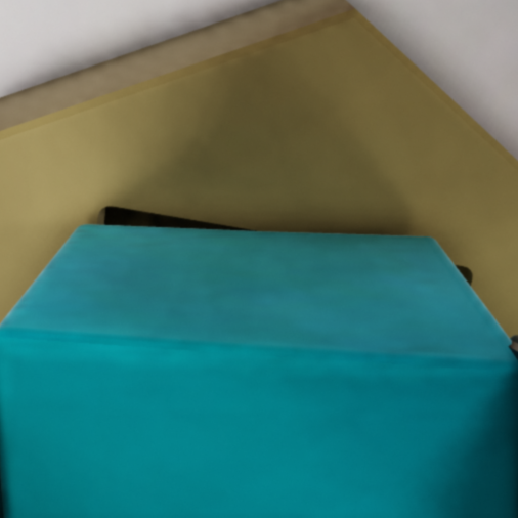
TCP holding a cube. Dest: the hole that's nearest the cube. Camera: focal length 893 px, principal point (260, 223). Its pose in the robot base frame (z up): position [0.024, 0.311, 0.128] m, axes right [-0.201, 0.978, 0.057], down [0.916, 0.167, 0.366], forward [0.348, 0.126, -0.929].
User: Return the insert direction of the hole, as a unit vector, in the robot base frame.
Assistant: [0.00, 0.00, -1.00]
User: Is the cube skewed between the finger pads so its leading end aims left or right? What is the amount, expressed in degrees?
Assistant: 2° left
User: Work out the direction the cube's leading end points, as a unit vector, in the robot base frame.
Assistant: [0.12, 0.04, -0.99]
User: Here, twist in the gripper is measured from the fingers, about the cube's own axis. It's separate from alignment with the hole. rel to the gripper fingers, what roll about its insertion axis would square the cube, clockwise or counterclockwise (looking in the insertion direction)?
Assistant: counterclockwise
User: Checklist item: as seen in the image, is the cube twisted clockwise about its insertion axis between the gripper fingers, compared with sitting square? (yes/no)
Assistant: Yes
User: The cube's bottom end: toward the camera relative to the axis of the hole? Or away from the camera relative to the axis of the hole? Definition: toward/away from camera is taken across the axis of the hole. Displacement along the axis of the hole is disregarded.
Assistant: toward
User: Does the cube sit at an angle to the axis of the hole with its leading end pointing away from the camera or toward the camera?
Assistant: away
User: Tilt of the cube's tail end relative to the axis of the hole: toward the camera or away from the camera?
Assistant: toward
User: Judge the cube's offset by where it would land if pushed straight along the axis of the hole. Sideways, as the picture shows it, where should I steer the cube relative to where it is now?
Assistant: Further right
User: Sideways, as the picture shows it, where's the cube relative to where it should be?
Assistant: Too far left
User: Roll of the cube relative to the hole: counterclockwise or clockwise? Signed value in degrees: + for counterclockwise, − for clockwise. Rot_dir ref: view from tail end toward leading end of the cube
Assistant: +8
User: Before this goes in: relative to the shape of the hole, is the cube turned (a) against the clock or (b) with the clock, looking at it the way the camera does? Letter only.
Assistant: a
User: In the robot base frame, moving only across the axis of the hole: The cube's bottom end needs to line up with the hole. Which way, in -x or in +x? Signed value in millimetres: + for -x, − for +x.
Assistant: -4.1
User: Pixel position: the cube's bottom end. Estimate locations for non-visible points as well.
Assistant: (258, 379)
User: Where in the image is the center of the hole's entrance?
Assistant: (265, 388)
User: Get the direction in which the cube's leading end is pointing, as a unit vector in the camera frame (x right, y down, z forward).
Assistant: [-0.04, -0.25, 0.97]
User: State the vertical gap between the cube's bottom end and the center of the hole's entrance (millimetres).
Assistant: 4.8
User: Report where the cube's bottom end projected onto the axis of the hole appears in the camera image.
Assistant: (268, 408)
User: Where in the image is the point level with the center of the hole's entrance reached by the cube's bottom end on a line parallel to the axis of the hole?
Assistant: (256, 359)
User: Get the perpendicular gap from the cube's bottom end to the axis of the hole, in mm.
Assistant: 4.6
